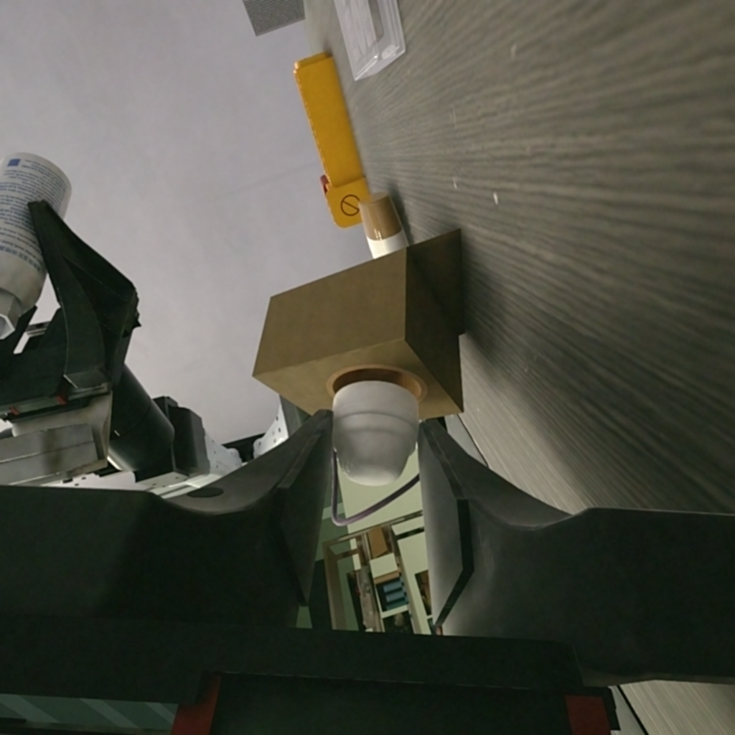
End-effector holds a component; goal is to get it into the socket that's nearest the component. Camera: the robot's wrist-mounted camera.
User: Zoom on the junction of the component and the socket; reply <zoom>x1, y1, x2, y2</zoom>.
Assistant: <zoom>290, 310, 500, 520</zoom>
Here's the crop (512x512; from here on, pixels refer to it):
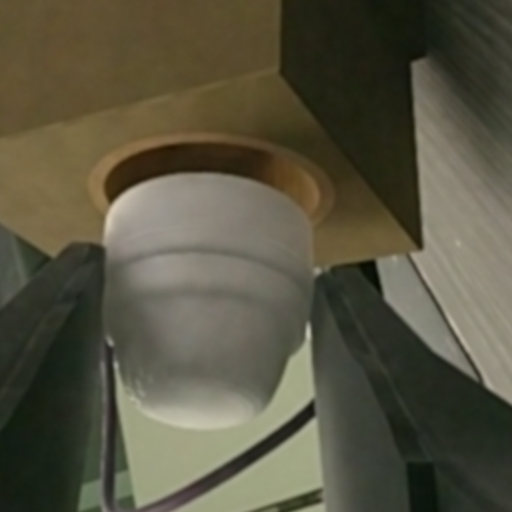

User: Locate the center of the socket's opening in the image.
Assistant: (210, 196)

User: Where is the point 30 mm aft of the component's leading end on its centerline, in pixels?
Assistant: (198, 407)

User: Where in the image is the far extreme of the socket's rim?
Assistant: (208, 241)

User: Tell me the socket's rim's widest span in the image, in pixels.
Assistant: 216 px

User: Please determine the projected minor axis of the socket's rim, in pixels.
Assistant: 100 px

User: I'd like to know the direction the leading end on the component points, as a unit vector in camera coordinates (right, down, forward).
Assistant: [0.07, -0.79, 0.60]

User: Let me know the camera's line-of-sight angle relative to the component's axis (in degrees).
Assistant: 58.1 deg

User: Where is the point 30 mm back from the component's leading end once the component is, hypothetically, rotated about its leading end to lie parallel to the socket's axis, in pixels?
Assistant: (199, 415)

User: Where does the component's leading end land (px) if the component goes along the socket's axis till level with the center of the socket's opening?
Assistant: (211, 186)

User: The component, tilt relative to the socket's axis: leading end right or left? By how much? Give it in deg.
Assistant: right, 0.4 deg

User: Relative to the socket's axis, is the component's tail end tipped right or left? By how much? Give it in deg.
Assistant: left, 0.4 deg

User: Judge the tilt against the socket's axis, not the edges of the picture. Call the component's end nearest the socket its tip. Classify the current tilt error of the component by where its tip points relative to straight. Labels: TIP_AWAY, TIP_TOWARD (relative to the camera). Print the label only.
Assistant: TIP_AWAY

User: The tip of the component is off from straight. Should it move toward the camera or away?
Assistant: toward

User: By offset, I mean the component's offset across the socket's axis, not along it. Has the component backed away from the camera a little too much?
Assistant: No

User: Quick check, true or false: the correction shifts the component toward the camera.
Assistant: False
